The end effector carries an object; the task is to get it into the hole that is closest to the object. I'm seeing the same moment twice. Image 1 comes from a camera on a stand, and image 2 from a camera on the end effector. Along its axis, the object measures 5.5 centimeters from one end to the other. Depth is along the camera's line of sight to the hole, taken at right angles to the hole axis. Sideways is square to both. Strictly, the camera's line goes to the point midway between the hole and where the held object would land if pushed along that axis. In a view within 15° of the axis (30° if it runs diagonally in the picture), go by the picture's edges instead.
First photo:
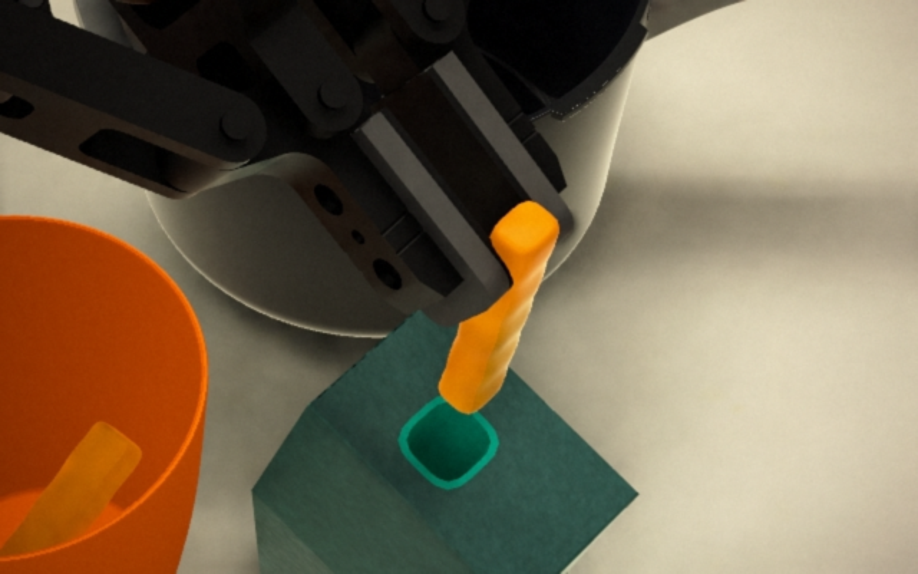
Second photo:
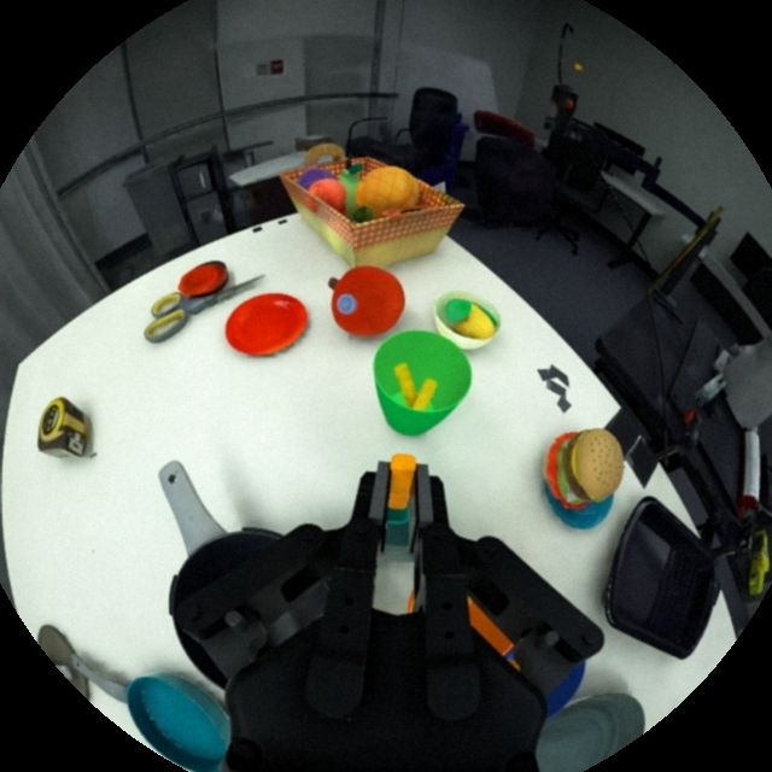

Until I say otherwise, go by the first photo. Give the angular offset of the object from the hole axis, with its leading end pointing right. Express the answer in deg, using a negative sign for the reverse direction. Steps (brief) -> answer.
Leading end at (468, 389)
50 mm back along its center line: (521, 242)
If it were straight, that would be at (567, 259)
The difference has a component of 46.6 px left
At about 5.93 px/mm, that's 46.6 / 5.93 = 7.9 mm
Its rear end leans asin(7.9 / 50) = 9° that way, so its leading end points right
Final answer: 9
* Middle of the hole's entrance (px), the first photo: (448, 441)
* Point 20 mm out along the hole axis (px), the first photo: (484, 394)
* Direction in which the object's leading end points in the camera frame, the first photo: [-0.18, 0.53, 0.83]
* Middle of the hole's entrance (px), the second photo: (395, 512)
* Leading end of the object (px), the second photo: (397, 502)
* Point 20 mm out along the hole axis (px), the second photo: (395, 498)
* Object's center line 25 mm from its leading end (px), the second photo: (400, 486)
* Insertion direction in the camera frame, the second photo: [0.04, 0.77, 0.64]
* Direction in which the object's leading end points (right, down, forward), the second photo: [-0.02, 0.66, 0.75]
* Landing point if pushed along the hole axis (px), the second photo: (397, 516)
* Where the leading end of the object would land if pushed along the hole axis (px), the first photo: (433, 435)

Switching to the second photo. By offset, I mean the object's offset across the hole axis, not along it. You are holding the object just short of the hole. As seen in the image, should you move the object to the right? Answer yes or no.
No

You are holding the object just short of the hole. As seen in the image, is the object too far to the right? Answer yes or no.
Yes

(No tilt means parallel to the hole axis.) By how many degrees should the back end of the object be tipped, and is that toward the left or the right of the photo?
3°, toward the left.

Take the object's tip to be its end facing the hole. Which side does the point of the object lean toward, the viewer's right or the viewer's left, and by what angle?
The viewer's left, 3°

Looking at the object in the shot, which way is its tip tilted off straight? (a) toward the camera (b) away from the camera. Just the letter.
b

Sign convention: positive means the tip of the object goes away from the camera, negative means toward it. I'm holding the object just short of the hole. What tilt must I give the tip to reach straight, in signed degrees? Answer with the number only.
-9
